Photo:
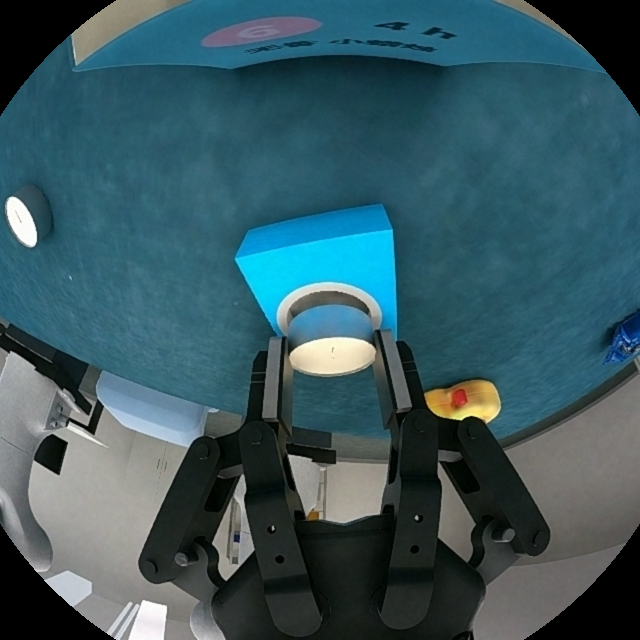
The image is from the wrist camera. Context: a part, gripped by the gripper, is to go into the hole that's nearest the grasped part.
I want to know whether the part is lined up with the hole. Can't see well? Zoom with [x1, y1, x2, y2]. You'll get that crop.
[250, 210, 420, 380]
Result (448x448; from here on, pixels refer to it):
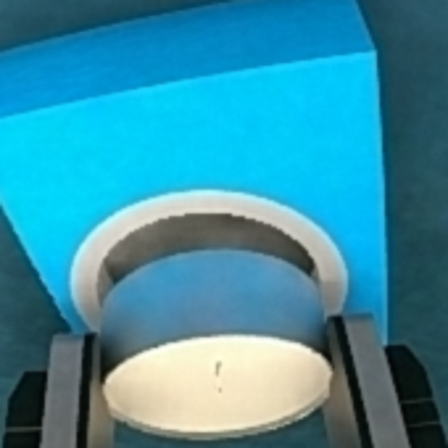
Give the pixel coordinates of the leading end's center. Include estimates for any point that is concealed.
[211, 315]
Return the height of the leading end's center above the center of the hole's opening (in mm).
4
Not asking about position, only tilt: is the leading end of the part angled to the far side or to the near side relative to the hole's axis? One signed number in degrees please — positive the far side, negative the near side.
-7
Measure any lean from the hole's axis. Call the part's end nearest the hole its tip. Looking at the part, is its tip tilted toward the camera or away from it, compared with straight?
toward
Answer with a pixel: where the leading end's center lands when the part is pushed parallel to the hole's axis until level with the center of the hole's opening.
[211, 297]
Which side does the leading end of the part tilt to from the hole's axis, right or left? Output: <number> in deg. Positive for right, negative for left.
-4
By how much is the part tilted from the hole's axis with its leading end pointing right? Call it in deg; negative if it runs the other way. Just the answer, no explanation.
-4
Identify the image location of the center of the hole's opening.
[208, 296]
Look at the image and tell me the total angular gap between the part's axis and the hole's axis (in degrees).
8
